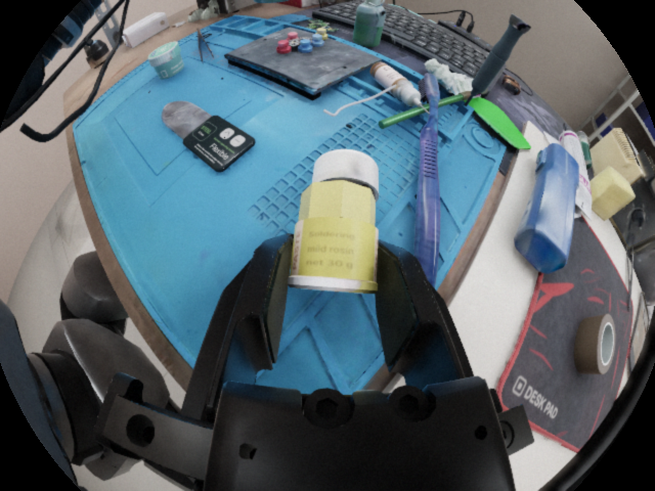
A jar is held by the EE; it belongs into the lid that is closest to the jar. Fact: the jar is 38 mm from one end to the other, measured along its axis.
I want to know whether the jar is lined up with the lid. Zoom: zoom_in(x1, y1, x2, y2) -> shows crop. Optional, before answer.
zoom_in(200, 30, 480, 310)
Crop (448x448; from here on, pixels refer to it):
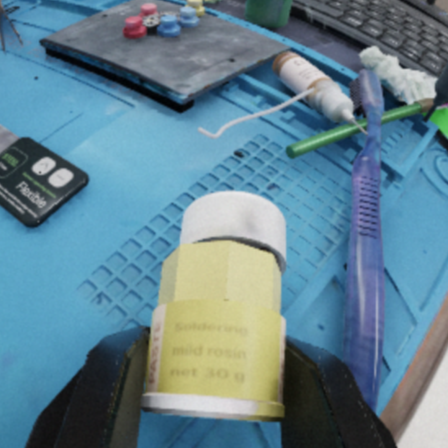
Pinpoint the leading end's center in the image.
(222, 266)
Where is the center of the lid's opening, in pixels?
(231, 266)
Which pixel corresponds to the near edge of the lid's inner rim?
(233, 238)
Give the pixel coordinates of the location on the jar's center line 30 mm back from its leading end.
(214, 383)
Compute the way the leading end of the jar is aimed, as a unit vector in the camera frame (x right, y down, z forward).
[0.08, -0.98, 0.19]
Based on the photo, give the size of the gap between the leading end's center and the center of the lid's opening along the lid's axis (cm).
1.16 cm
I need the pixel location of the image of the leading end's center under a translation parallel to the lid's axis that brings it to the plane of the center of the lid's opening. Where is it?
(225, 229)
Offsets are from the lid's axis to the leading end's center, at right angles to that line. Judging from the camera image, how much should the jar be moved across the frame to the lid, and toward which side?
2.6 mm toward the right
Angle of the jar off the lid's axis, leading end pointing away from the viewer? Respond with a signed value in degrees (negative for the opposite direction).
-6
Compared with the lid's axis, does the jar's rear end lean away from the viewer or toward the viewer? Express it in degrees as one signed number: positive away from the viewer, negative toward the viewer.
+6
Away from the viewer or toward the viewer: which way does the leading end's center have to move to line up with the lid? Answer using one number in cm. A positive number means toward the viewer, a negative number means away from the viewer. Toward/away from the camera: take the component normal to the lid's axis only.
-2.01
